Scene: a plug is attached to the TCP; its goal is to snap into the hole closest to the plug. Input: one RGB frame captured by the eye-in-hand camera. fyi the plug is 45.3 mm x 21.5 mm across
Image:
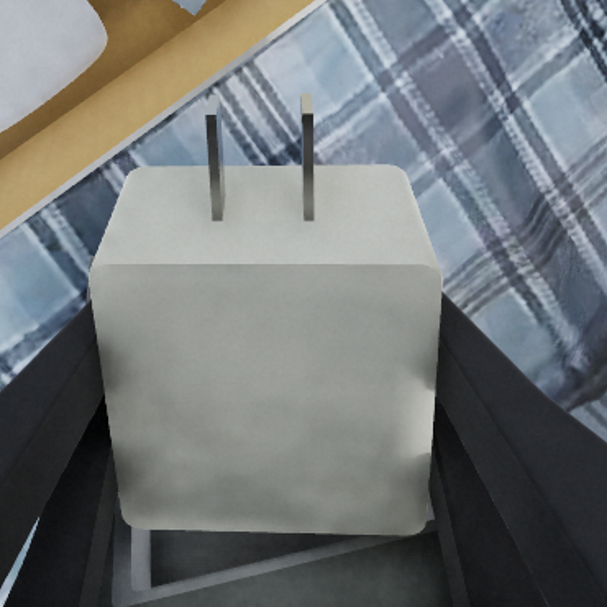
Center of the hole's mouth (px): [274, 464]
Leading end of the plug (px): [272, 458]
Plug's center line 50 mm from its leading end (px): [263, 202]
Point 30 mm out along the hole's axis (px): [265, 349]
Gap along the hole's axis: 2 mm
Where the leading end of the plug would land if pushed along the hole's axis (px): [273, 466]
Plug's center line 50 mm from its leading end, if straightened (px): [255, 242]
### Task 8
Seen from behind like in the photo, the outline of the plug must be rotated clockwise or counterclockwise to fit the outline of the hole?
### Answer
counterclockwise
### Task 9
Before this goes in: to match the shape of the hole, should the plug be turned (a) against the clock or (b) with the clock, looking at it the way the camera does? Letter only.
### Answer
a
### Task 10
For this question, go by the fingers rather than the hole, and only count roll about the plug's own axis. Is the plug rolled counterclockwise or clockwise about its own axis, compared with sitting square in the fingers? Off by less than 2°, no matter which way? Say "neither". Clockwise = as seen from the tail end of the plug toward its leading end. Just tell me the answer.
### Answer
neither
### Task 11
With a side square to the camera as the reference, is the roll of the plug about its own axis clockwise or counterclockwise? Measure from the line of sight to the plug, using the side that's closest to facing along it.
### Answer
Clockwise
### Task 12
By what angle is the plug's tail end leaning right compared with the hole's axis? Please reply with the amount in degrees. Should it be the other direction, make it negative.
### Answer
+2
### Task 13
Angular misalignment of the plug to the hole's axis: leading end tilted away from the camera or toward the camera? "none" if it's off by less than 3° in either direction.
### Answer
Toward
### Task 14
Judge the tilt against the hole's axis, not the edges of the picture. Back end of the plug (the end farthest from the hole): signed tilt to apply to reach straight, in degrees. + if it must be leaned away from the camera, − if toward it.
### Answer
-8°
